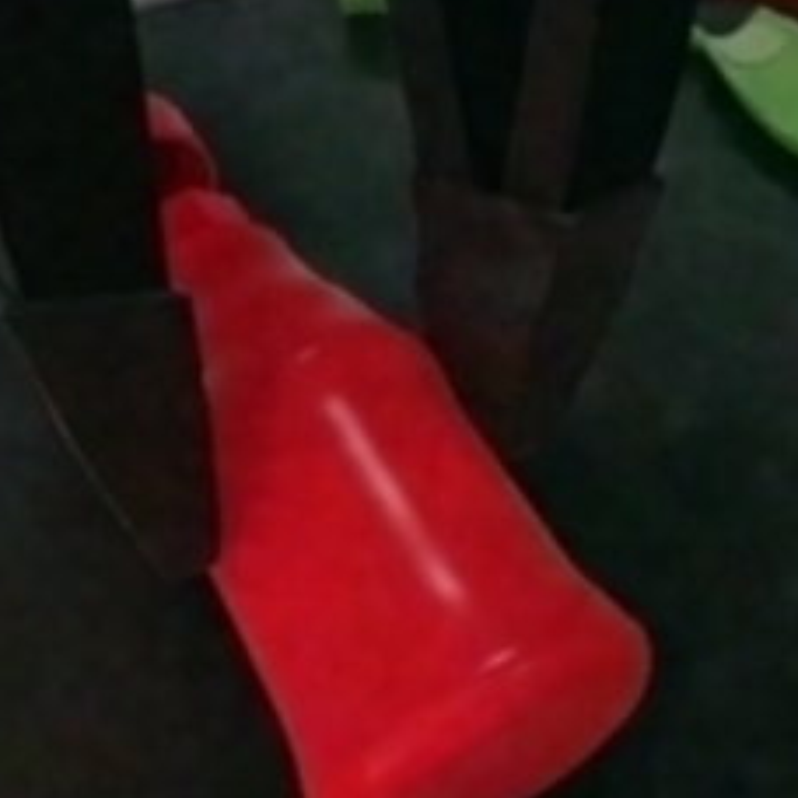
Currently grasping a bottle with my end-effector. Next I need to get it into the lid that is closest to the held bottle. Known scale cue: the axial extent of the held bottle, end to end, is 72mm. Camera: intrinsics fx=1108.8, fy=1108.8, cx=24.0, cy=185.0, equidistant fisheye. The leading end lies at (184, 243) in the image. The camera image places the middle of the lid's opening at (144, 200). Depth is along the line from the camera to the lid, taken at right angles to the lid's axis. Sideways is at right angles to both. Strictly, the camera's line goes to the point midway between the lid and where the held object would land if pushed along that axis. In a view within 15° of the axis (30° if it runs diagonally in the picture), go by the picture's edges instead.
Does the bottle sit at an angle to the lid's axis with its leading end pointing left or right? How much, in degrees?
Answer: 0.2° left

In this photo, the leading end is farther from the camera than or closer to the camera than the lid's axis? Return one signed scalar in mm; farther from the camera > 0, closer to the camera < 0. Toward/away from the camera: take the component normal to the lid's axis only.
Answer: -1.7

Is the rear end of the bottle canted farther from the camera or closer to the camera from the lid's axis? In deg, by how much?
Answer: 2.2° farther

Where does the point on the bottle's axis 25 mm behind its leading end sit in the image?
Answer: (273, 387)

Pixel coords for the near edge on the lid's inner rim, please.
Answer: (115, 153)

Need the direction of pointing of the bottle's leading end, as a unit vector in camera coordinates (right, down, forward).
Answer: [-0.26, -0.54, 0.80]

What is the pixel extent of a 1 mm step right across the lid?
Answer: 7.8

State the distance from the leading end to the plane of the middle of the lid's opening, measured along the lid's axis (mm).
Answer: 12.9

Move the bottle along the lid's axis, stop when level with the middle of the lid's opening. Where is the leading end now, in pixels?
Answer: (148, 186)
